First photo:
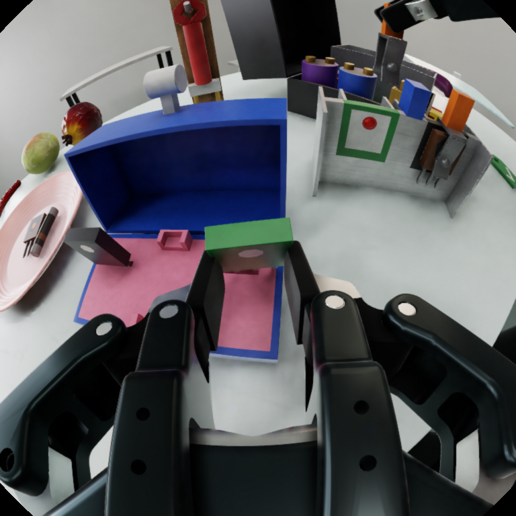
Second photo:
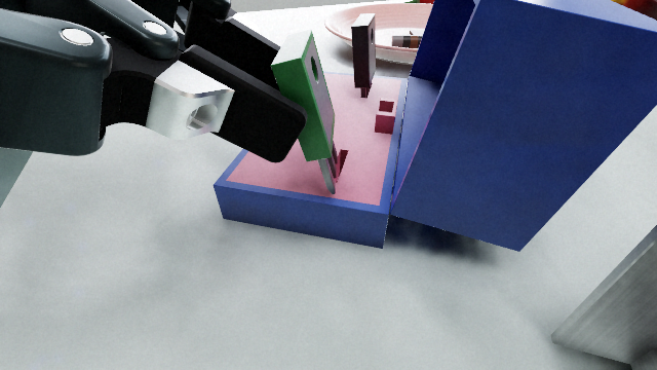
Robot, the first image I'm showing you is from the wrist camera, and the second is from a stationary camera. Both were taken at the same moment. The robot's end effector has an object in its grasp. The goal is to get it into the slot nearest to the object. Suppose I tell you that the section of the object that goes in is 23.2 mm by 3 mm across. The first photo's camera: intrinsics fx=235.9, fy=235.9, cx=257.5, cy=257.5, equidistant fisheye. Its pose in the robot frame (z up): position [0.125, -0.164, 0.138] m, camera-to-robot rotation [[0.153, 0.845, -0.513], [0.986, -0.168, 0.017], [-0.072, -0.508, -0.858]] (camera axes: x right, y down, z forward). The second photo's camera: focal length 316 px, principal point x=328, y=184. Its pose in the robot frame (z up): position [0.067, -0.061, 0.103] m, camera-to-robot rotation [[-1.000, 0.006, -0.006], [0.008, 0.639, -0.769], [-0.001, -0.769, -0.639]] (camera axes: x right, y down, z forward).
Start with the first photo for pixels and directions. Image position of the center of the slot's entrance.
x=237, y=270
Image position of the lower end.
x=256, y=269
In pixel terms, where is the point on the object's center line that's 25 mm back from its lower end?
x=253, y=257
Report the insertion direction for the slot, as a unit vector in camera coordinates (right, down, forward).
[0.07, 0.51, 0.86]
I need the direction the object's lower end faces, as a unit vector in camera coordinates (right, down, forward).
[0.04, 0.28, 0.96]
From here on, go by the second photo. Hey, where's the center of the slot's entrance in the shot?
x=338, y=164
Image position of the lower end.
x=334, y=177
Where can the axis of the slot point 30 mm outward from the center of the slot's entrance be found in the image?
x=340, y=101
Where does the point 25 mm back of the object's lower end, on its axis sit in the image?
x=318, y=125
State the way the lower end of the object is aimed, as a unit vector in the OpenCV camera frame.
[0.25, 0.75, 0.61]
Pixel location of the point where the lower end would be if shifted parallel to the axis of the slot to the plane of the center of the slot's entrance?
x=334, y=179
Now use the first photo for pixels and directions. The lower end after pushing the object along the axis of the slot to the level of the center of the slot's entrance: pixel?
x=256, y=270
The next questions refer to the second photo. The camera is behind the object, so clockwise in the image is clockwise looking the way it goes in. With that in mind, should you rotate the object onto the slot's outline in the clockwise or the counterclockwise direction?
Rotate it in the clockwise direction.
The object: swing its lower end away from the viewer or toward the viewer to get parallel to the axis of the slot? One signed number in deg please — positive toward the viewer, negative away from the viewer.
0
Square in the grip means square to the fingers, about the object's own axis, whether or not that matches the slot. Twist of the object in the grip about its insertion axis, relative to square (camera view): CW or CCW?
CCW
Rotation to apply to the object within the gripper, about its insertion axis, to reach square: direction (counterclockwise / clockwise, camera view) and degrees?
clockwise, 2°
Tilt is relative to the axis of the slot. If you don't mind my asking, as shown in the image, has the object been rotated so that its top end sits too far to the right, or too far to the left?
Its top end sits 15° too far to the left.
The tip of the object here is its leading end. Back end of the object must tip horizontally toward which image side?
Right
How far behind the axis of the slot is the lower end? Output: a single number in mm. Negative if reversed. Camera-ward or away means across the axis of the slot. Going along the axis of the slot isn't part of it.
-10.7
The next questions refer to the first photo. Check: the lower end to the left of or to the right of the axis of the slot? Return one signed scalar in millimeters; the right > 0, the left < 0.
10.4
